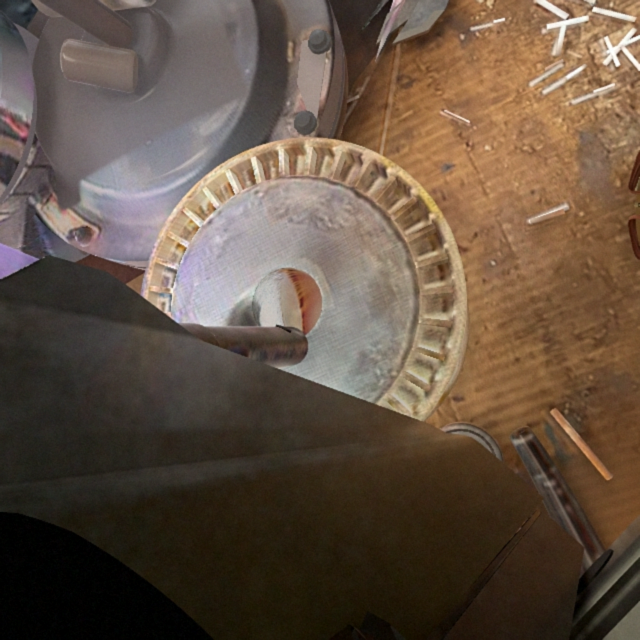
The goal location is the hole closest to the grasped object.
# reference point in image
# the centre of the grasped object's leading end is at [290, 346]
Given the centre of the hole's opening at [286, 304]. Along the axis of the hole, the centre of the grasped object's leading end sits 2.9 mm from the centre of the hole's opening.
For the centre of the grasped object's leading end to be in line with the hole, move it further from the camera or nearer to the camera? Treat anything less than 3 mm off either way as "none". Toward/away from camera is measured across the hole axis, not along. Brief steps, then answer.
Leading end at [290, 346], hole at [286, 304]
Gap along the axis ≈ 2.9 mm
Pushed straight in, it lands at [292, 346]
Its miss has a component of 16.7 px nearer to the camera
Scale that way ≈ 2.57 px/mm
Offset = 16.7 / 2.57 = 6.5 mm
=> further
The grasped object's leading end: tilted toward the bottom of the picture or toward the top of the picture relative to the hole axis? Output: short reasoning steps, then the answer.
Leading end at [290, 346]
30 mm back along its center line: [257, 349]
If it were straight, that would be at [255, 340]
The difference has a component of 7.9 px toward the bottom of the picture
At about 3.3 px/mm, that's 7.9 / 3.3 = 2.4 mm
Its rear end leans asin(2.4 / 30) = 5° that way, so its leading end points toward the top of the picture
=> up
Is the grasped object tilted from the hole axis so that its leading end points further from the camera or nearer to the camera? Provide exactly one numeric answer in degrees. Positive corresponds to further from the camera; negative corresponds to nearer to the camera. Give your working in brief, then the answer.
If it were straight, the grasped object would be seen about 21° from end-on
It's seen about 20° from end-on
Its rear end leans 21 - 20 = 1° nearer to the camera, so its leading end points further from the camera
=> 1
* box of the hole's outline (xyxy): [252, 267, 322, 341]
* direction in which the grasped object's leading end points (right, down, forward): [0.28, 0.01, 0.96]
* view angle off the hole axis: 22°
